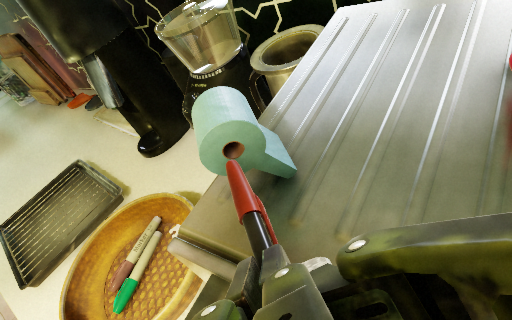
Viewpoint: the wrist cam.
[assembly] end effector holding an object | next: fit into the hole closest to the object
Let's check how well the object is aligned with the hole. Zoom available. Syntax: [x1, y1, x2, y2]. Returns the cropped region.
[180, 120, 280, 220]
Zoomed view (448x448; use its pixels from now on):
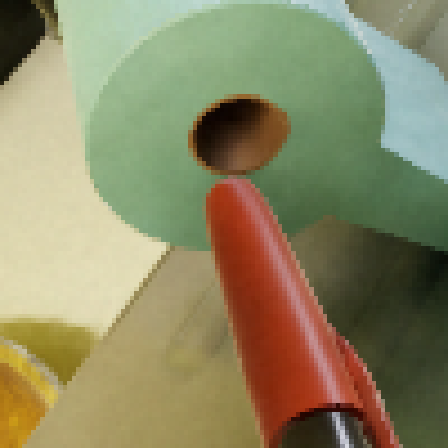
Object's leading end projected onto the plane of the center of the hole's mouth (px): [210, 133]
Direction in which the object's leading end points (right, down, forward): [-0.29, -0.65, 0.70]
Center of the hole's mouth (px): [239, 135]

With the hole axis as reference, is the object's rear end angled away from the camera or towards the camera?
Away

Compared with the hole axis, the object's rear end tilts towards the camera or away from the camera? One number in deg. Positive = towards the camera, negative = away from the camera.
-4

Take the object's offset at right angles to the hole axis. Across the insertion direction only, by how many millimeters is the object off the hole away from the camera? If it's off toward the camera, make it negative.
-1.6 mm
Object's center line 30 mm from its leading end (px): [300, 387]

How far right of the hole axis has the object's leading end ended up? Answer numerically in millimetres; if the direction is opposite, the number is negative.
-3.4

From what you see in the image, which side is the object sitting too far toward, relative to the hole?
The left
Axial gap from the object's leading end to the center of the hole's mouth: 12.8 mm
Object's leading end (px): [230, 196]

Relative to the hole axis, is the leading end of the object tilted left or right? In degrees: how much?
Left, 2 degrees

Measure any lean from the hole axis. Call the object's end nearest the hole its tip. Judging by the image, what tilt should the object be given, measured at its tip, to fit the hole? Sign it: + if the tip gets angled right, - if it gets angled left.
2°
